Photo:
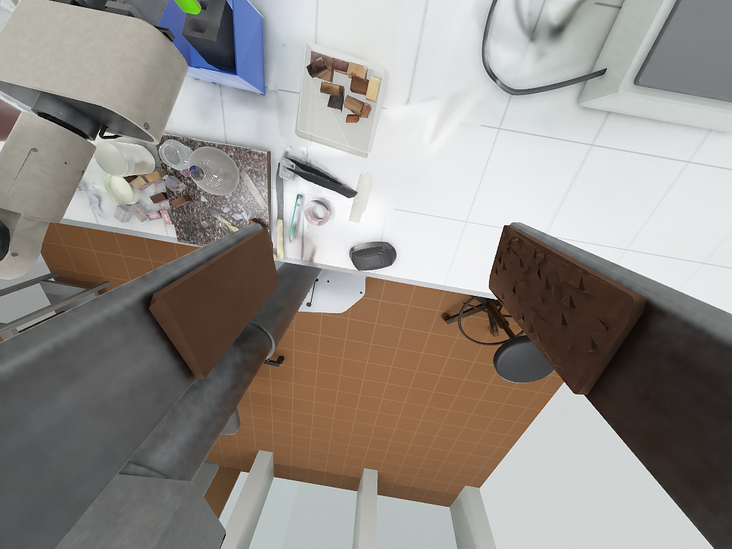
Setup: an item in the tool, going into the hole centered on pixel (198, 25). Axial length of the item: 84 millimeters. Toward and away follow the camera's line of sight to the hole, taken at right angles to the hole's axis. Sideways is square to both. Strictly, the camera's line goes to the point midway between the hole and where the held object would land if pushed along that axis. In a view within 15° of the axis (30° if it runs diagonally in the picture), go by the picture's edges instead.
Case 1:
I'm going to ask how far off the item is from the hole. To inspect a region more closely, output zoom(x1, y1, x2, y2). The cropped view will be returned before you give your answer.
zoom(170, 0, 270, 100)
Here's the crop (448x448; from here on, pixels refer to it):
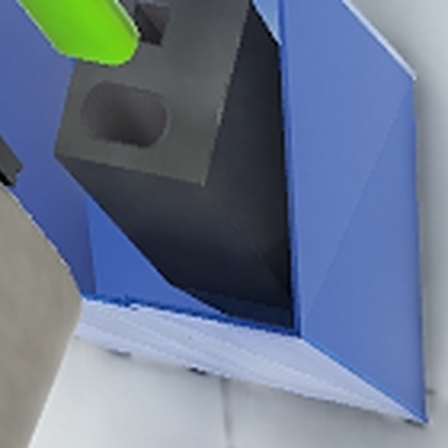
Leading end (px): (100, 41)
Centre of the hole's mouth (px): (126, 115)
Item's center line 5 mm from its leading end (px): (84, 20)
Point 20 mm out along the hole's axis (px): (64, 38)
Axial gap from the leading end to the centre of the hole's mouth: 21.5 mm
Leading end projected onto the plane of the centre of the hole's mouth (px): (164, 124)
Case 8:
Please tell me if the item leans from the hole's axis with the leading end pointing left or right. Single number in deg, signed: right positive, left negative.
-0.4
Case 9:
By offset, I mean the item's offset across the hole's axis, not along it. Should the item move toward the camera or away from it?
away
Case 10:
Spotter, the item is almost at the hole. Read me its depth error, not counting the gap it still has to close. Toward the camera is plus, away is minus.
+10.6 mm
